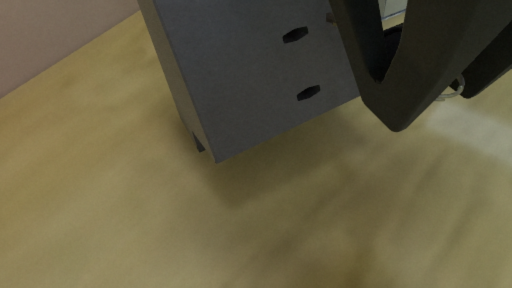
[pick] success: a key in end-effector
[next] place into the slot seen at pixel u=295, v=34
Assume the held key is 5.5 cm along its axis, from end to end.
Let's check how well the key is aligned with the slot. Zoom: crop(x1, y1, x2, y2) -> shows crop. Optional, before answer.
crop(270, 0, 370, 100)
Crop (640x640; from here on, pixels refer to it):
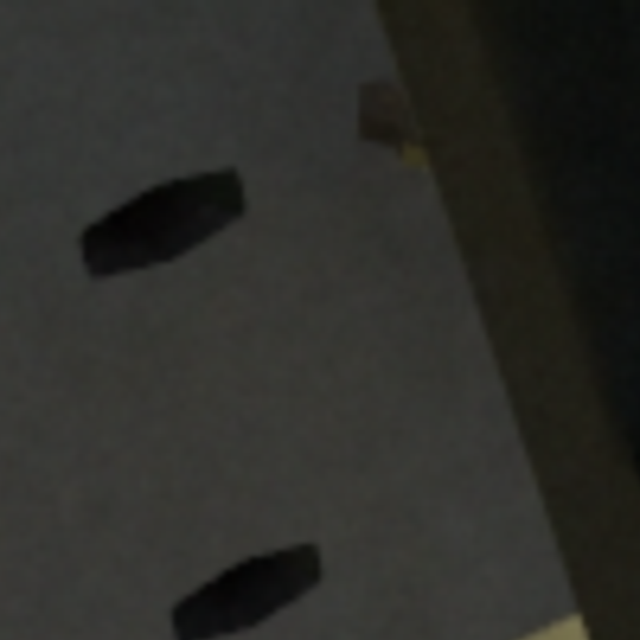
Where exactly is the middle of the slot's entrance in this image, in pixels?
(163, 223)
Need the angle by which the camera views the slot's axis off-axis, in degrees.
30°
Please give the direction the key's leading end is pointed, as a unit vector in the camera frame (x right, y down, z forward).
[-0.45, -0.53, 0.72]
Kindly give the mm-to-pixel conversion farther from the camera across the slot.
16.2
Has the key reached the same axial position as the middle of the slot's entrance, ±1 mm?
No
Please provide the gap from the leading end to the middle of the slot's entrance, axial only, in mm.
7.1 mm
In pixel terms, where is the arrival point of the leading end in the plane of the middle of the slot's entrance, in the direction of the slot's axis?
(293, 79)
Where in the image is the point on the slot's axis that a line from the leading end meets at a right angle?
(229, 243)
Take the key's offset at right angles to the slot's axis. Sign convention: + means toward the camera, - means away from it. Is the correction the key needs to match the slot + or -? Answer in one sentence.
The correction is +.
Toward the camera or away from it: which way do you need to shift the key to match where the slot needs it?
Toward
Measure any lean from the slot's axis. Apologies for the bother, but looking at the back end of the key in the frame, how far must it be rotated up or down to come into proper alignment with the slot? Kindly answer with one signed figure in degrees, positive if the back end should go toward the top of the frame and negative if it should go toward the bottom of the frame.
+10°
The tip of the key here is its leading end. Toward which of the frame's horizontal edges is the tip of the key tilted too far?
Toward the top edge
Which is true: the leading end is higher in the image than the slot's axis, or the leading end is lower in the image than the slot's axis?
Higher
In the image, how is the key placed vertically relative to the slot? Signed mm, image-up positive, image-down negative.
+8.7 mm
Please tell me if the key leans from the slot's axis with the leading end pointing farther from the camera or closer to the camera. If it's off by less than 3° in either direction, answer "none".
Closer
